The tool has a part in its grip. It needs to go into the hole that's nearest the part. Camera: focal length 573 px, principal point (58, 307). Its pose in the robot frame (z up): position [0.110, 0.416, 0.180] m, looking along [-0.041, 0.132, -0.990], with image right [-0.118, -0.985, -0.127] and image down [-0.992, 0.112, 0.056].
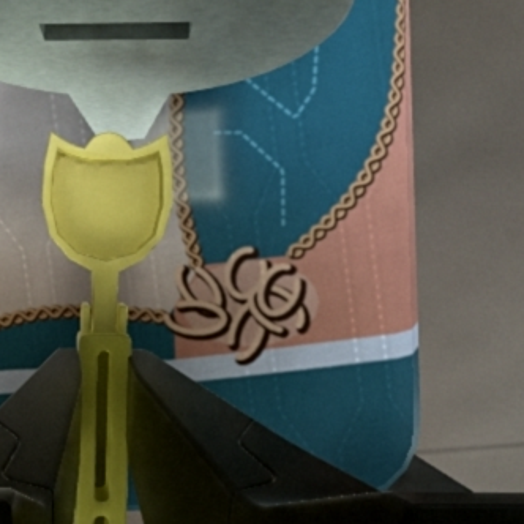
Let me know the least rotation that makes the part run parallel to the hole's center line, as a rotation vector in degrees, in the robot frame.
[1, 4, -1]

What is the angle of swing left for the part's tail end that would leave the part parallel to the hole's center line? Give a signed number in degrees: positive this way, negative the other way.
1.1

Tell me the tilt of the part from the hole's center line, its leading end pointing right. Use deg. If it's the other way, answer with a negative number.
-1.1

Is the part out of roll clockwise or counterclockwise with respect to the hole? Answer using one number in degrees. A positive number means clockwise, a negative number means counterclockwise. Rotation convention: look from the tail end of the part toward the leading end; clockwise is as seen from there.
8.5

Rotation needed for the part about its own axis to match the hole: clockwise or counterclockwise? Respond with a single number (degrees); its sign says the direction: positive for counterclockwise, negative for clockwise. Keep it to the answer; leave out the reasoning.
8.5

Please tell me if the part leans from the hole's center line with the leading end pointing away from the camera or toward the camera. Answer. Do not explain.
Toward

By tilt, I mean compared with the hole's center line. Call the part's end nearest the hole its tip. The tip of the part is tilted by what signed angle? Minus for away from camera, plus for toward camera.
+4.2°

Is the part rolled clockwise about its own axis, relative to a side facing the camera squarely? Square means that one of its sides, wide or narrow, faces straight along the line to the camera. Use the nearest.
Yes

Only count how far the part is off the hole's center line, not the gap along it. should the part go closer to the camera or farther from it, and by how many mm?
closer to the camera, 2 mm

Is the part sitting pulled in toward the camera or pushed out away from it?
Pushed out away from the camera, 2 mm.

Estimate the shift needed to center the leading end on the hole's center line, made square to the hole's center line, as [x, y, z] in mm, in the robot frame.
[-0.1, -0.6, 1.5]

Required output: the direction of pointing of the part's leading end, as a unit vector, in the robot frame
[0.99, -0.14, 0.07]

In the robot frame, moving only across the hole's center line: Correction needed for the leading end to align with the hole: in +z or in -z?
+z

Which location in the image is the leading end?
(107, 133)

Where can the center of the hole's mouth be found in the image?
(115, 31)

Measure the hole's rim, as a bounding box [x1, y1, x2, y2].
[38, 21, 193, 40]

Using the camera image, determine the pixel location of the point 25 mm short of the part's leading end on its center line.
(104, 276)

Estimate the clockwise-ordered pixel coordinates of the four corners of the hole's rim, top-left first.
(38, 23), (193, 21), (188, 39), (44, 40)

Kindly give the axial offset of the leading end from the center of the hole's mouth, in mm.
17 mm

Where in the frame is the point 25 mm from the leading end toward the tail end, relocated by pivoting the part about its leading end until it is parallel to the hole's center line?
(101, 276)

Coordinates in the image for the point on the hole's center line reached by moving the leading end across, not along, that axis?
(110, 131)

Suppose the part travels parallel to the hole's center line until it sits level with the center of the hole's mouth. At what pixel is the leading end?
(111, 35)
